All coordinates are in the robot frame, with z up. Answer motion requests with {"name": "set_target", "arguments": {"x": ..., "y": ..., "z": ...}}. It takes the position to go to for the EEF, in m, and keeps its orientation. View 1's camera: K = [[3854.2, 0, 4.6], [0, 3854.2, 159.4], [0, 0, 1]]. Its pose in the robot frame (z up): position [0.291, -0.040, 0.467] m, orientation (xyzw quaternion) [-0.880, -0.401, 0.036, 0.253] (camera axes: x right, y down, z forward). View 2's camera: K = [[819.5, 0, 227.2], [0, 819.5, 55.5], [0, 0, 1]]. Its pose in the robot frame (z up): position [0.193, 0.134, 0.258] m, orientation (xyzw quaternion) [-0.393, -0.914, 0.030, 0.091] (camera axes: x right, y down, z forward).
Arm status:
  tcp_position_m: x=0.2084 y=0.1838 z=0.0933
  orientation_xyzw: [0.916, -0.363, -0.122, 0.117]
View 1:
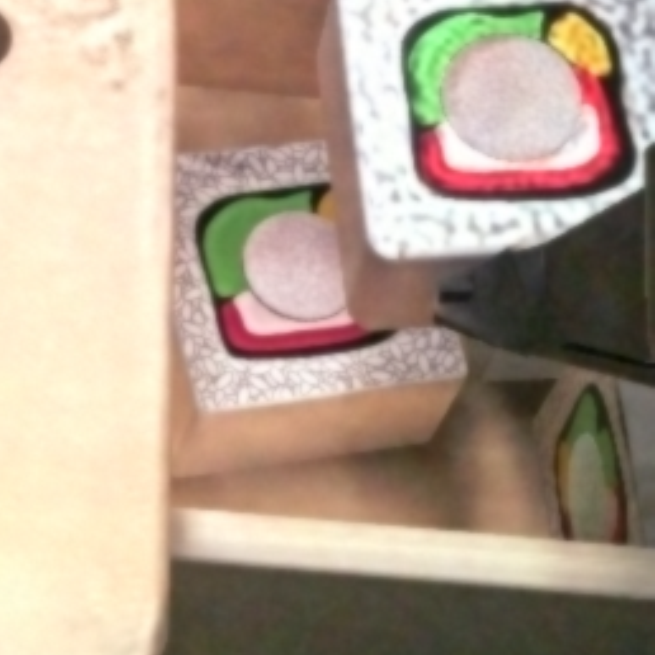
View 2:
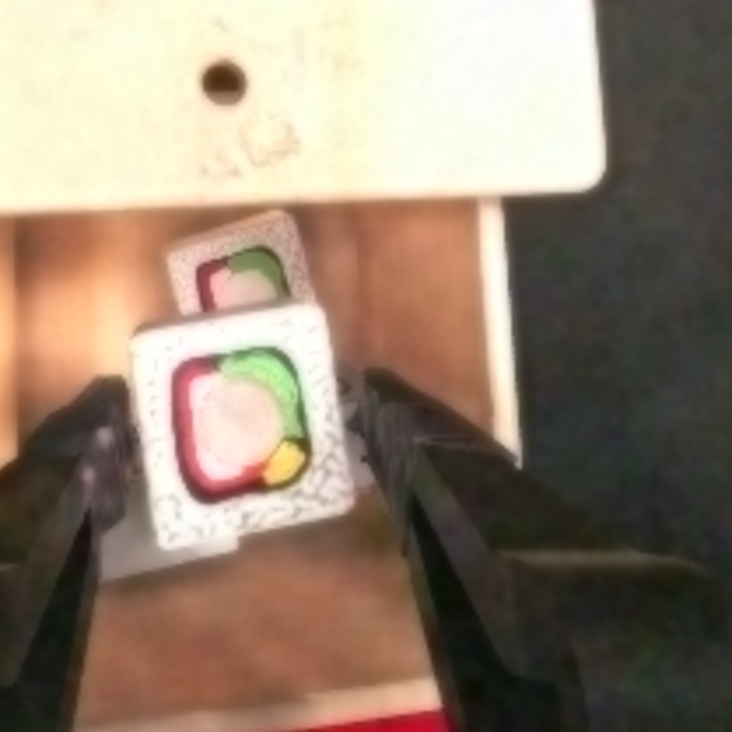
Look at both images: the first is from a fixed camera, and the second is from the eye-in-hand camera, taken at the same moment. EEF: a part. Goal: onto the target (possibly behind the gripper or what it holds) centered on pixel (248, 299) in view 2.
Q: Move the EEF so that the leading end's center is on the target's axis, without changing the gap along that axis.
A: {"name": "set_target", "arguments": {"x": 0.1913, "y": 0.1839, "z": 0.0933}}
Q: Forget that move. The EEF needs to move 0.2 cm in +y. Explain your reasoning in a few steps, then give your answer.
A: Now at x=0.2084 y=0.1838 z=0.0933
Move by x=0.0000 y=0.0020 z=0.0000
x: 0.2084 + 0.0000 = 0.2084
y: 0.1838 + 0.0020 = 0.1858
z: 0.0933 + 0.0000 = 0.0933
Answer: {"name": "set_target", "arguments": {"x": 0.2084, "y": 0.1858, "z": 0.0933}}
